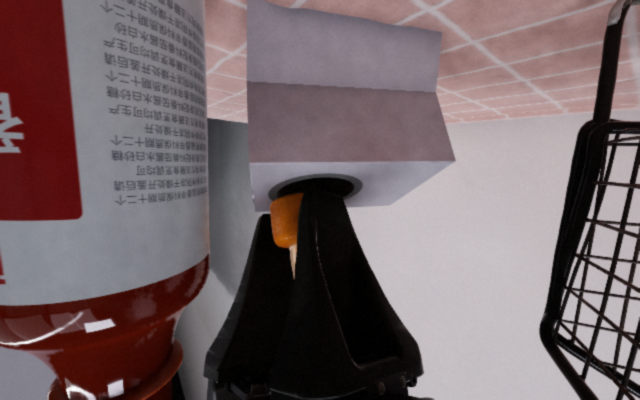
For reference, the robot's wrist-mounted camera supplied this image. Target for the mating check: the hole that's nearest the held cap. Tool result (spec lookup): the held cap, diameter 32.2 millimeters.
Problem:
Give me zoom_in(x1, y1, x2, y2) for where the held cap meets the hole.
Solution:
zoom_in(220, 130, 420, 330)
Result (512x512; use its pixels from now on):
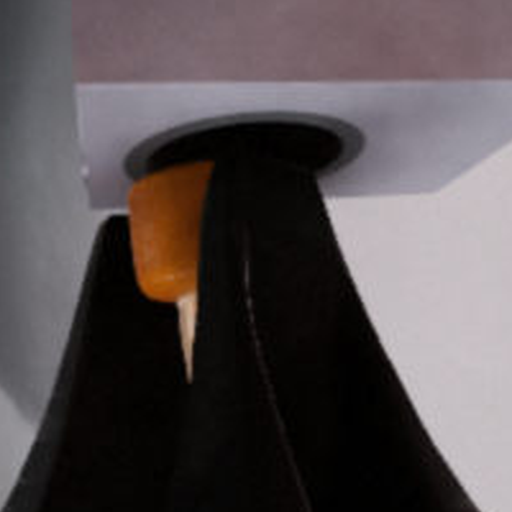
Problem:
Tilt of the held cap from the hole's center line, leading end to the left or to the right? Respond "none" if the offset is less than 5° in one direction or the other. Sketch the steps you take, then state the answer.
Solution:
Leading end at (208, 187)
10 mm back along its center line: (213, 235)
If it were straight, that would be at (212, 235)
The difference has a component of 1.1 px to the right
At about 5.11 px/mm, that's 1.1 / 5.11 = 0.2 mm
Its tail end leans asin(0.2 / 10) = 1° that way, so its leading end points to the left
Answer: none
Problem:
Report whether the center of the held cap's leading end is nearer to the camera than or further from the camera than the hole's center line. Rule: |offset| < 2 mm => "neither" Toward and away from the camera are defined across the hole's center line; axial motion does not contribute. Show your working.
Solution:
Leading end at (208, 187), hole at (245, 160)
Gap along the axis ≈ 1.0 mm
Pushed straight in, it lands at (208, 182)
Its miss has a component of 18.4 px further from the camera
Scale that way ≈ 1.63 px/mm
Offset = 18.4 / 1.63 = 11.3 mm
Answer: Further
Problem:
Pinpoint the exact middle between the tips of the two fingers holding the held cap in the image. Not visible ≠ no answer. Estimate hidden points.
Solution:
(206, 202)
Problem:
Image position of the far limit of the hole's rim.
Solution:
(245, 188)
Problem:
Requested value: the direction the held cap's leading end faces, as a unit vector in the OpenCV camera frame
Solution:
[-0.13, -0.94, 0.31]
